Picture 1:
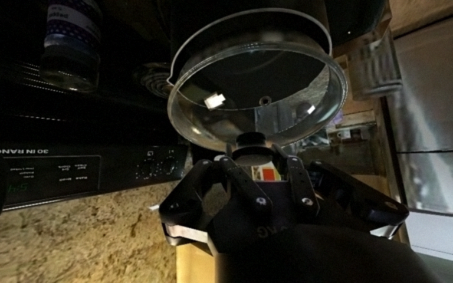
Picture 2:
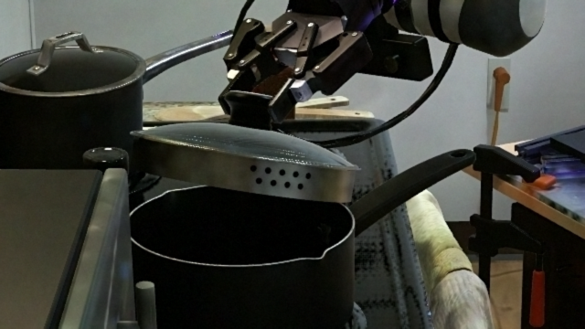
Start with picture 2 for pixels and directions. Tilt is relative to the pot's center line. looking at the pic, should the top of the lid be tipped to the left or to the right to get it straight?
left

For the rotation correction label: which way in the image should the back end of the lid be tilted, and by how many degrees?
Left, 10°

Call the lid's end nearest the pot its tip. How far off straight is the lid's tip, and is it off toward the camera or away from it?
17°, toward the camera
